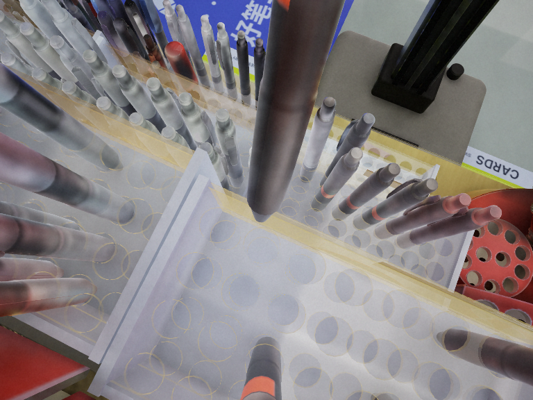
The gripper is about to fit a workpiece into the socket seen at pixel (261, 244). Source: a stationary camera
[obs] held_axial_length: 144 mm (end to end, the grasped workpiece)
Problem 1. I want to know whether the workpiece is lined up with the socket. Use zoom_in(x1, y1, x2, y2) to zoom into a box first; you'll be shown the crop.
zoom_in(200, 180, 320, 300)
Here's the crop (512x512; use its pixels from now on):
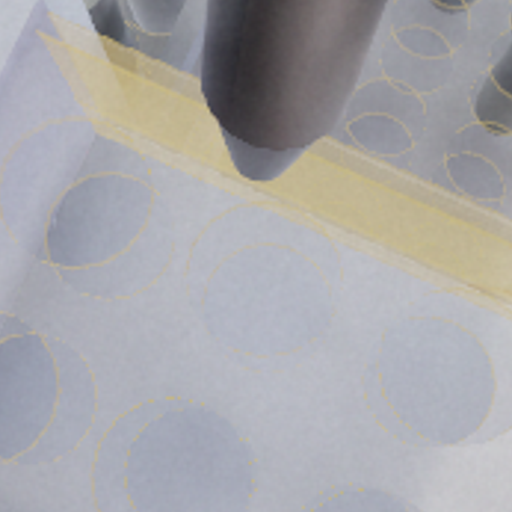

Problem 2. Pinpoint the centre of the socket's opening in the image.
(264, 277)

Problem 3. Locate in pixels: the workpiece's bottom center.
(258, 162)

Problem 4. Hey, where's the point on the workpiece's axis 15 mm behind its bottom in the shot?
(279, 69)

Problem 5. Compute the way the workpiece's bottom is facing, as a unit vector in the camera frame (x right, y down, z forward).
[-0.10, 0.45, 0.89]

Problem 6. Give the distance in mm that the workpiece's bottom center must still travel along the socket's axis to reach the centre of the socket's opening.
Unclear from nearly end-on: roughly 13 to 28 mm. A side view would settle it.

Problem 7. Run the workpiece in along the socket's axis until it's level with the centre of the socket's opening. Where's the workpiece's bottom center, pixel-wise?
(259, 198)

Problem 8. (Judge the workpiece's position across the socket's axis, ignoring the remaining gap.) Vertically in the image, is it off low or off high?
High

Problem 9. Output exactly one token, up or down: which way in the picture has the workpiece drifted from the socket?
up

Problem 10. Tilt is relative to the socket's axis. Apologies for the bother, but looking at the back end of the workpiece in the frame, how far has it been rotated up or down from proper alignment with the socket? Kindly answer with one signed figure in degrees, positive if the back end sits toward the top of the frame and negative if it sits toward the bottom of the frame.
+13°

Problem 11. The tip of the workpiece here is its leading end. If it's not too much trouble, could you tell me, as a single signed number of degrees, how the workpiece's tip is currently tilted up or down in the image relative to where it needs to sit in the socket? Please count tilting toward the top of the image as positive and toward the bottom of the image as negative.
-13°

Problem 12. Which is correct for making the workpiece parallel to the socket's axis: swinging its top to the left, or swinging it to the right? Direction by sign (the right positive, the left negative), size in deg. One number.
-5

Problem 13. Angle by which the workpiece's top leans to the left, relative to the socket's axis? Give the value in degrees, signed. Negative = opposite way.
-5
